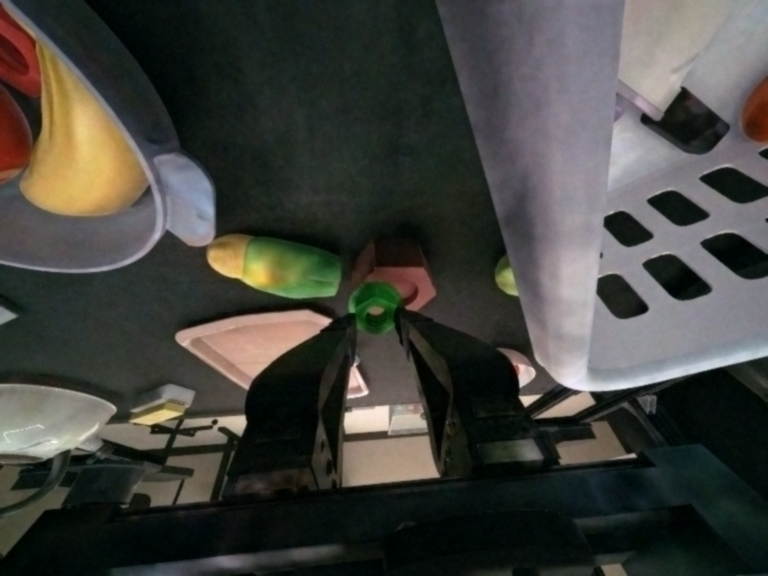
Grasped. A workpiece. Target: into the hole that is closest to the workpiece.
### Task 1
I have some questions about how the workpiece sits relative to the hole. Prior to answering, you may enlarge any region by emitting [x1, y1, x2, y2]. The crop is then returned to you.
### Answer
[280, 190, 440, 350]
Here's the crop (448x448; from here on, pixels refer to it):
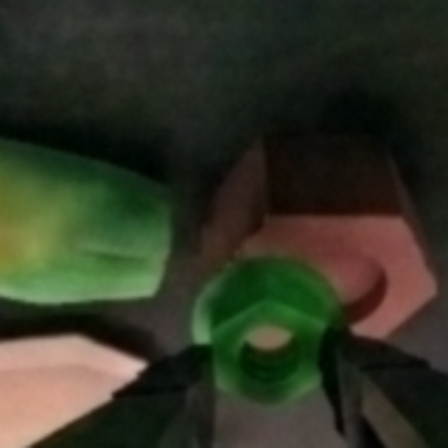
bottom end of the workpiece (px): [268, 323]
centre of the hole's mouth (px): [323, 292]
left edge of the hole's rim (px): [258, 300]
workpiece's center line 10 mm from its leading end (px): [269, 347]
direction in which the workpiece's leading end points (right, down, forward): [-0.07, -0.44, 0.90]
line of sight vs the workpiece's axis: 30°
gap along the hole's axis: 24 mm
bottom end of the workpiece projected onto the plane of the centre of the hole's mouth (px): [262, 247]
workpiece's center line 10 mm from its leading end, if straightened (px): [270, 361]

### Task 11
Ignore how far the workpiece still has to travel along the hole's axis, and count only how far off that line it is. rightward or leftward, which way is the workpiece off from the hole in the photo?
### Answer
leftward

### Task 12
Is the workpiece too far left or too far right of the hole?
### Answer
left

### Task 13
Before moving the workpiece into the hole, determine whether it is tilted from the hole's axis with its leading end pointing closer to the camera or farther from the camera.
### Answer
farther

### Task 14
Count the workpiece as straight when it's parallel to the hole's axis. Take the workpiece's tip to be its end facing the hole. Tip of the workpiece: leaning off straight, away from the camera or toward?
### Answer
Away

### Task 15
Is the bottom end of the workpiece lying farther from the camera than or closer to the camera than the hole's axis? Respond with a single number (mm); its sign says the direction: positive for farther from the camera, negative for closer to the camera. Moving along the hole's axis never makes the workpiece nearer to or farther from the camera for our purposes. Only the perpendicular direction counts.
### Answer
-19

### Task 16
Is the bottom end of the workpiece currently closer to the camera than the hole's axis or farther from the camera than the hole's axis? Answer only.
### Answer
closer
